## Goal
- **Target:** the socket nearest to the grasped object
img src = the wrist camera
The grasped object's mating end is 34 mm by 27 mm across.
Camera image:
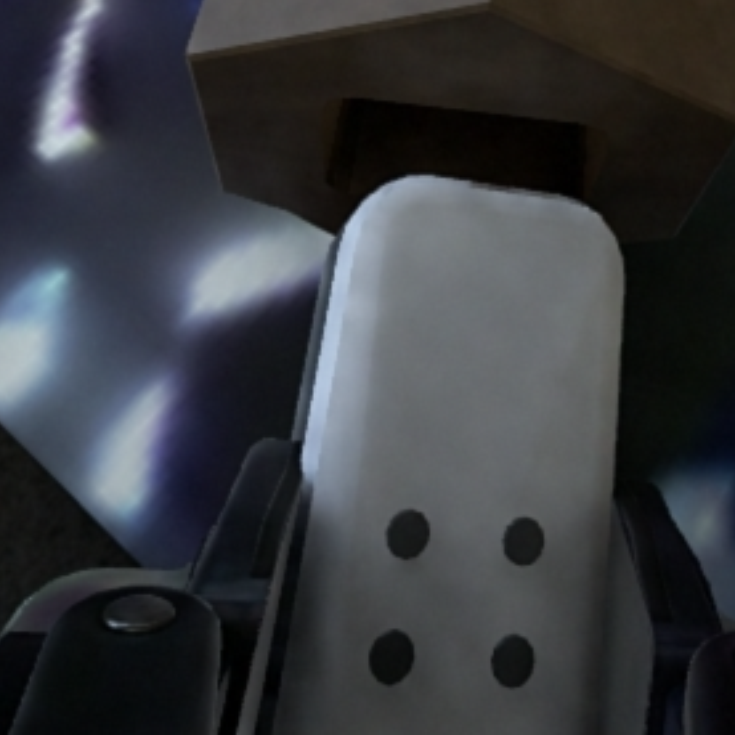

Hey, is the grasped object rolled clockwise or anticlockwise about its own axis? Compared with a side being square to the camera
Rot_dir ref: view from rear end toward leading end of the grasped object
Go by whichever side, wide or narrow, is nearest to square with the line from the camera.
Clockwise
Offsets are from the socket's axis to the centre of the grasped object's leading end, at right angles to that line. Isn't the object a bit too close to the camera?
Yes
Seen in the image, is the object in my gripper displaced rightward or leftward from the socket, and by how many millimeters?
Rightward, 2.7 mm
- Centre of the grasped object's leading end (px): (477, 199)
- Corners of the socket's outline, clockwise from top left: (319, 93), (618, 127), (579, 218), (325, 191)
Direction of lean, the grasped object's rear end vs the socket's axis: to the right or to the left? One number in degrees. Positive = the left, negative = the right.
0
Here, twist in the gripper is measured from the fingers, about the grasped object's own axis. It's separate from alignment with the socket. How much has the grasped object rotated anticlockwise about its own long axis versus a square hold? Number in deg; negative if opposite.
-10
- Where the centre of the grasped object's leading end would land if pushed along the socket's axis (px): (484, 143)
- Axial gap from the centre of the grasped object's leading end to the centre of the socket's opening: 7.6 mm
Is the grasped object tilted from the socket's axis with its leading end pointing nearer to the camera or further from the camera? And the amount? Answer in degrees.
Nearer, 11°
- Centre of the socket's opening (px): (461, 161)
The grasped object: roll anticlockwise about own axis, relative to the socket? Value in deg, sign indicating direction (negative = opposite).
-10
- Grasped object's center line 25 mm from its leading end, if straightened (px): (454, 411)
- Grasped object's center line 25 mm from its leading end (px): (452, 416)
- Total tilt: 11°
